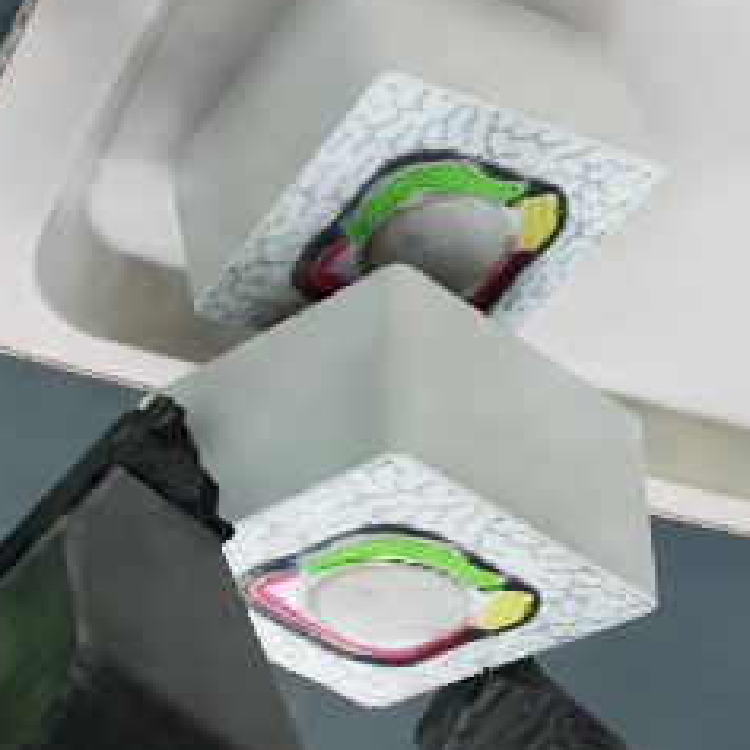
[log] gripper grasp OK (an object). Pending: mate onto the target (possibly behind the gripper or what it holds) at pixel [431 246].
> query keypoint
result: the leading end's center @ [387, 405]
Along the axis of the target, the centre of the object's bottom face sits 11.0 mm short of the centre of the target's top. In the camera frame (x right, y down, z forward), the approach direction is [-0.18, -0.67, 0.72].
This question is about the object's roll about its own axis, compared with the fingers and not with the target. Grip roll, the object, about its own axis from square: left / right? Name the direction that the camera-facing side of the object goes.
Right

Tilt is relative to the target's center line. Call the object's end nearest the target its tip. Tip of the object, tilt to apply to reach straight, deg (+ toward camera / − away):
-2°

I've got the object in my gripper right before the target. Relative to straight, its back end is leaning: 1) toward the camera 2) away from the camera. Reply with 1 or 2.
2

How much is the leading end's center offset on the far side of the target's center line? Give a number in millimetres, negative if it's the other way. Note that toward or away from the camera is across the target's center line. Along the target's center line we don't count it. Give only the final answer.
9

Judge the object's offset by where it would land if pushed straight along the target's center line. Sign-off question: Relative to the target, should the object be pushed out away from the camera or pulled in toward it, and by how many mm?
In toward the camera, 9 mm

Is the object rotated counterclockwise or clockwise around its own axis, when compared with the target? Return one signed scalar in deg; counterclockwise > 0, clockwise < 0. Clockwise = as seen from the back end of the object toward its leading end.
-12

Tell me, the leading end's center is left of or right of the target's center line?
Left

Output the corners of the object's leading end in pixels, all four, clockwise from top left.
[132, 396], [399, 251], [647, 415], [378, 531]

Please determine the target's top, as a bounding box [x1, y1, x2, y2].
[187, 70, 677, 390]

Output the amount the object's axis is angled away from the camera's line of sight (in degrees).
58°

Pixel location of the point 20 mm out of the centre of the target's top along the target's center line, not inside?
[482, 401]

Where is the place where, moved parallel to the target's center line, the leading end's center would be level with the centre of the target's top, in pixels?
[364, 323]

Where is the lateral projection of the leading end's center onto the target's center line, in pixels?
[458, 328]
